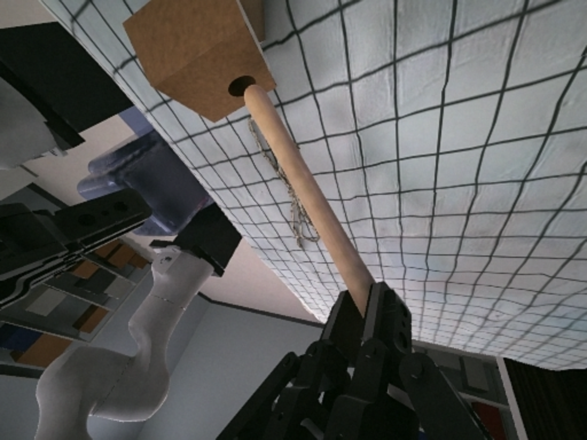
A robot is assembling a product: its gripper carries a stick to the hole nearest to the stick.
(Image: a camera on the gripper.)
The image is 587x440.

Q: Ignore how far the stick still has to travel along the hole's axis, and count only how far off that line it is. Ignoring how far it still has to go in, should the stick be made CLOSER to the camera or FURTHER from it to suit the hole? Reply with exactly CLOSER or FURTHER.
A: FURTHER
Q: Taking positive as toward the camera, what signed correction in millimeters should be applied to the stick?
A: -14.2 mm
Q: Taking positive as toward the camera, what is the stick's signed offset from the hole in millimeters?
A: +14.2 mm
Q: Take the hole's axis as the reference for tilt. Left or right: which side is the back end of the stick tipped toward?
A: Right
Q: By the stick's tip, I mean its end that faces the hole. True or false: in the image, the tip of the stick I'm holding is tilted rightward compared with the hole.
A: False
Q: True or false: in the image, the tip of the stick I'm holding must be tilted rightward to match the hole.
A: True
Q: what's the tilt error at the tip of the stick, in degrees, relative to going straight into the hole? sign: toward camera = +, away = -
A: -10.6°
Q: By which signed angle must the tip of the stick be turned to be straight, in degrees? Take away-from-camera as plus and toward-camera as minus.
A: -10.6°
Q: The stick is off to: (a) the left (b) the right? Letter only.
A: b
